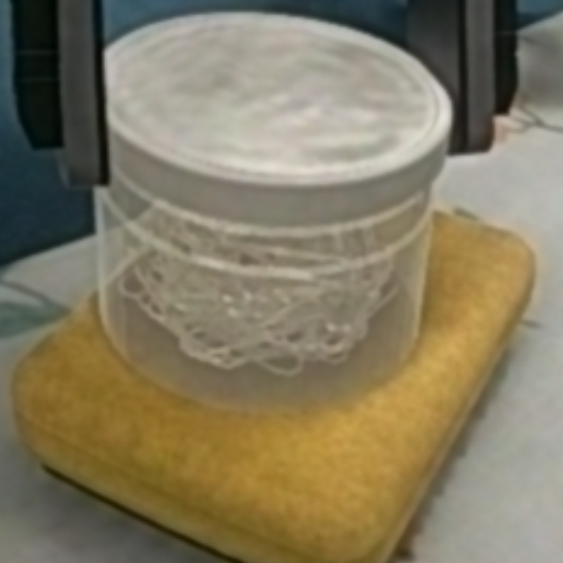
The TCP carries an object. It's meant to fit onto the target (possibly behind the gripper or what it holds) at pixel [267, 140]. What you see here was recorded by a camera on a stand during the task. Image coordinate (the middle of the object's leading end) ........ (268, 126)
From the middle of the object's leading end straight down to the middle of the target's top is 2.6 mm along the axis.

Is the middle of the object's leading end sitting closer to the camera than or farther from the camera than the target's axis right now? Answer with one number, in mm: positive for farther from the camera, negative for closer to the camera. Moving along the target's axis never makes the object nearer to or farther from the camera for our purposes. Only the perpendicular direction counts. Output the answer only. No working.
0.2
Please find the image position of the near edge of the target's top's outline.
(262, 235)
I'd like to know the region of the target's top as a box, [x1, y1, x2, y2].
[100, 66, 434, 236]
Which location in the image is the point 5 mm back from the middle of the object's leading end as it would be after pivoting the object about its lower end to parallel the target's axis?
(270, 100)
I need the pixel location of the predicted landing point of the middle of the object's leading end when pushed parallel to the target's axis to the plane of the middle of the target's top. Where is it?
(268, 139)
